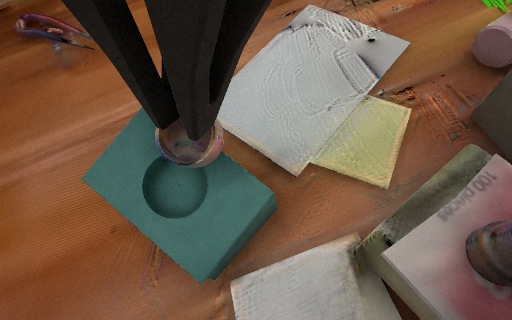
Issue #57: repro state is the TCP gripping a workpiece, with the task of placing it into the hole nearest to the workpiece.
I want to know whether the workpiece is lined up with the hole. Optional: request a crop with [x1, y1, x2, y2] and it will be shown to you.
[40, 0, 330, 290]
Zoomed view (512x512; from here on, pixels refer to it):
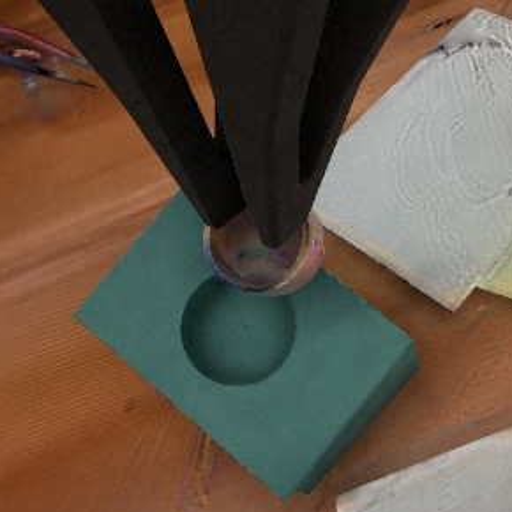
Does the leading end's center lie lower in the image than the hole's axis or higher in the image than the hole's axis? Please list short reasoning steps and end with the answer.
Leading end at (275, 244), hole at (237, 326)
Gap along the axis ≈ 9.0 mm
Pushed straight in, it lands at (283, 250)
Its miss has a component of 87.3 px up in the image
Scale that way ≈ 3.65 px/mm
Offset = 87.3 / 3.65 = 23.9 mm
So: higher
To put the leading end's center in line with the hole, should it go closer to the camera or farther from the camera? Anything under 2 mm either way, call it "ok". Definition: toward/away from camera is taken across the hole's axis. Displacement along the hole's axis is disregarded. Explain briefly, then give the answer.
Leading end at (275, 244), hole at (237, 326)
Gap along the axis ≈ 9.0 mm
Pushed straight in, it lands at (283, 250)
Its miss has a component of 16.4 px closer to the camera
Scale that way ≈ 3.56 px/mm
Offset = 16.4 / 3.56 = 4.6 mm
So: farther
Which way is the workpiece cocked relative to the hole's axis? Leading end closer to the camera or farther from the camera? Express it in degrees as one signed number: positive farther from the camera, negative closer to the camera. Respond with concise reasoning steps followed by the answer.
If it were straight, the workpiece would be seen about 17° from end-on
It's seen about 24° from end-on
Its back end leans 24 - 17 = 7° farther from the camera, so its leading end points closer to the camera
So: -7
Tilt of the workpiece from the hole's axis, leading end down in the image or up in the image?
up
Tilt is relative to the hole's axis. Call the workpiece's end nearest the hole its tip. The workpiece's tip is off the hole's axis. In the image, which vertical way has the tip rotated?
Up
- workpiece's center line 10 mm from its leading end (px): (259, 238)
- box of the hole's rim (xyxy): [180, 269, 295, 386]
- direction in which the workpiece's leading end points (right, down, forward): [0.19, 0.08, 0.98]
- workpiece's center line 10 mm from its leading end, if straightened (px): (265, 237)
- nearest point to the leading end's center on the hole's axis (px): (226, 326)
